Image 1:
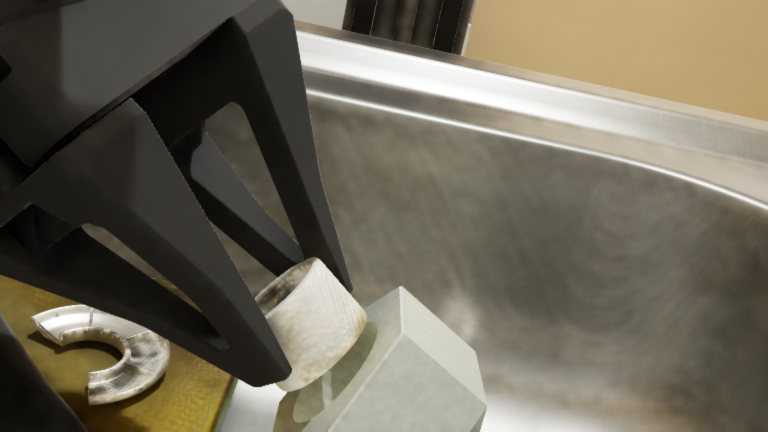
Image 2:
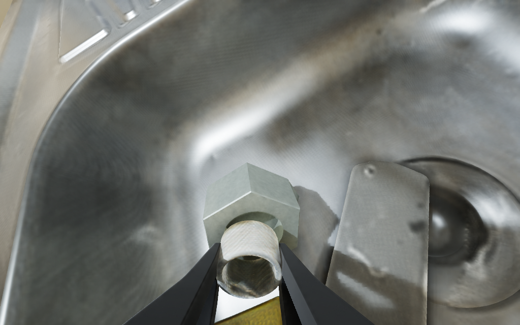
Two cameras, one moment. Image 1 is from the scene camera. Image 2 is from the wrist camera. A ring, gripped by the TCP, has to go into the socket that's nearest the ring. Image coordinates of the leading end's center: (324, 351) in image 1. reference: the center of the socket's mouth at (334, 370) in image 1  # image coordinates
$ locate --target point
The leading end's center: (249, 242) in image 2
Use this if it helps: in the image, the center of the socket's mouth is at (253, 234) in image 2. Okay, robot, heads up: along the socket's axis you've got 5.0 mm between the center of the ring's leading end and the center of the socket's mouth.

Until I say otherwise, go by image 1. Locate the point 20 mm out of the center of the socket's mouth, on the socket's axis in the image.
(276, 322)
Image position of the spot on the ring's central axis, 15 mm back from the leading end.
(286, 309)
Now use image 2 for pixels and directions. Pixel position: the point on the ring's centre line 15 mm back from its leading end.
(249, 266)
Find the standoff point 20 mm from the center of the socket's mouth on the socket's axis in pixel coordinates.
(258, 267)
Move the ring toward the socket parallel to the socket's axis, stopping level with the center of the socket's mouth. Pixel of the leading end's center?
(248, 235)
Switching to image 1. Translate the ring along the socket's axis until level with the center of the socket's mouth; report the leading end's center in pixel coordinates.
(338, 363)
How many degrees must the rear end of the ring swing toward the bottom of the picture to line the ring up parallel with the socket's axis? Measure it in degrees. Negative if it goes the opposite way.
8
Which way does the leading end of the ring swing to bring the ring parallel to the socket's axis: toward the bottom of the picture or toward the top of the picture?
Up
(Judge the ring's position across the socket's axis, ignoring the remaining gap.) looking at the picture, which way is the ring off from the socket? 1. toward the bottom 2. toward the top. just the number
2
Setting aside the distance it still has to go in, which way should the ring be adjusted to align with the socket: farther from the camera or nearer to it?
Nearer
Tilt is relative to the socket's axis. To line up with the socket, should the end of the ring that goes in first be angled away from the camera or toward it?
toward
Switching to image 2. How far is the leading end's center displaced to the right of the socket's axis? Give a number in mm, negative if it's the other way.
-2.7
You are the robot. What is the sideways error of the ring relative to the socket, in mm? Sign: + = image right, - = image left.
-2.7 mm
